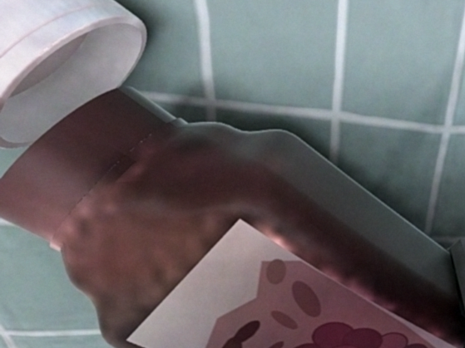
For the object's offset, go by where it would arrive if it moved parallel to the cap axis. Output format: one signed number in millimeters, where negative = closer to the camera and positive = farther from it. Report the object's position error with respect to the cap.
-4.6

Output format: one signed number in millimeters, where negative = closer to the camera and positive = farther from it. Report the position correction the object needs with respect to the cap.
4.6

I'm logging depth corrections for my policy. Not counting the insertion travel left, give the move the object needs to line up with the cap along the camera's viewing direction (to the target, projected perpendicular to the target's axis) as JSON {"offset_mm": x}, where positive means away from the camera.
{"offset_mm": 4.6}

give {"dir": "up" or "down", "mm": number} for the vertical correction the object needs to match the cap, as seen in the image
{"dir": "up", "mm": 12.7}
